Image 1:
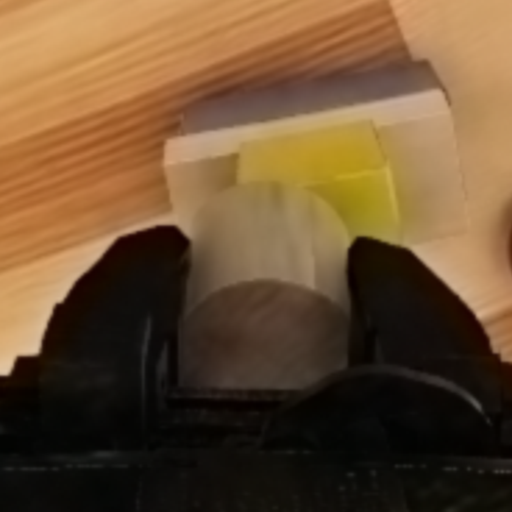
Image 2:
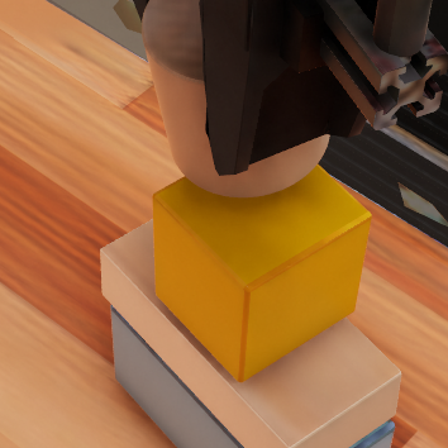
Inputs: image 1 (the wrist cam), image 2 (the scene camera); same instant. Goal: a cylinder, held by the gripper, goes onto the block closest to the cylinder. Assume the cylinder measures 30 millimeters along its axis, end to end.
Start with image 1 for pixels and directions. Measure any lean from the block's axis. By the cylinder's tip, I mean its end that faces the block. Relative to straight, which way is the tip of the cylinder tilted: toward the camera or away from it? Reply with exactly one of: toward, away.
toward
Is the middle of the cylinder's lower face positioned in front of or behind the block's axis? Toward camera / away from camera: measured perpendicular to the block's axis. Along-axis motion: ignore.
in front
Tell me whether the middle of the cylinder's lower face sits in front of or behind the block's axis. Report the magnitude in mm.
in front, 4.1 mm
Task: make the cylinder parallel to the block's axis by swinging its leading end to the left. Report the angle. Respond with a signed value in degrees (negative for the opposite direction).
1
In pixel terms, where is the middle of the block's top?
(327, 253)
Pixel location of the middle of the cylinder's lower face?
(266, 249)
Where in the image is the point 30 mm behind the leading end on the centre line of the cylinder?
(266, 355)
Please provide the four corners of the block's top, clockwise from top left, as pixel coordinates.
(235, 194), (391, 164), (416, 307), (267, 335)
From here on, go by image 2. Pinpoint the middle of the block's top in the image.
(262, 202)
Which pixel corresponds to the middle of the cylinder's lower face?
(250, 135)
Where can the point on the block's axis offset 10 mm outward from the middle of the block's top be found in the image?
(264, 164)
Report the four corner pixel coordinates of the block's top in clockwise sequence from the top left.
(148, 192), (275, 122), (375, 213), (247, 291)
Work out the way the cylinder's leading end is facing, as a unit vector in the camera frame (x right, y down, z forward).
[0.10, 0.51, 0.85]
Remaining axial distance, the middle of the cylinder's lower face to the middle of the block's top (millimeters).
5.4 mm
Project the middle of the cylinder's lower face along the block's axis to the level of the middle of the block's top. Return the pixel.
(249, 155)
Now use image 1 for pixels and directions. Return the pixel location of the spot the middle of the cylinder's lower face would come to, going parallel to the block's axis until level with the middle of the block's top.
(265, 237)
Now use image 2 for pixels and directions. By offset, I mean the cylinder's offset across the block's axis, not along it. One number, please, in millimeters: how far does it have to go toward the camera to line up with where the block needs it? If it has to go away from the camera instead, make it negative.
+11.3 mm
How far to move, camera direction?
11.3 mm toward the camera.
